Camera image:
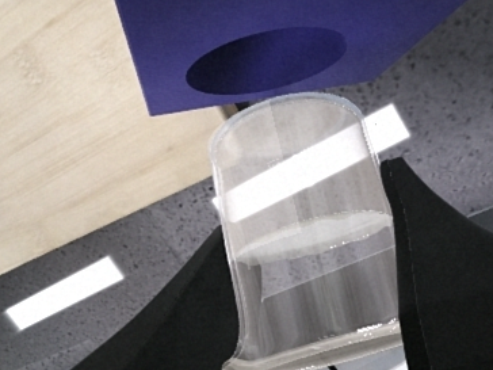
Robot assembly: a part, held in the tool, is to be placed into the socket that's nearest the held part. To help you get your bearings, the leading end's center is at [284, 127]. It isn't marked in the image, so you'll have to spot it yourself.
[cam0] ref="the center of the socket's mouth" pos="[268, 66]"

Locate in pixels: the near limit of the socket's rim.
[260, 32]

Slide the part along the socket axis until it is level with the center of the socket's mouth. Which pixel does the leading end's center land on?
[270, 69]

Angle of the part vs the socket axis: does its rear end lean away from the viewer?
no

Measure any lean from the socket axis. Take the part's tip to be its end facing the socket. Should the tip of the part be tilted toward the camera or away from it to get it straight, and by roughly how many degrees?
Toward the camera, 13.8°

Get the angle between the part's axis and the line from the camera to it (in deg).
64.8°

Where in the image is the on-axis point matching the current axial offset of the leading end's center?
[283, 124]

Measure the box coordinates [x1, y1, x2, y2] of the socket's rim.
[185, 26, 347, 94]

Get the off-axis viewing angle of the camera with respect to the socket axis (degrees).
70.5°

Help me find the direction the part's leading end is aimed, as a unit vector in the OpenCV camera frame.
[-0.24, -0.91, 0.33]

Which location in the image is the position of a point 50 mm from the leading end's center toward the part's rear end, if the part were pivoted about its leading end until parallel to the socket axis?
[328, 303]
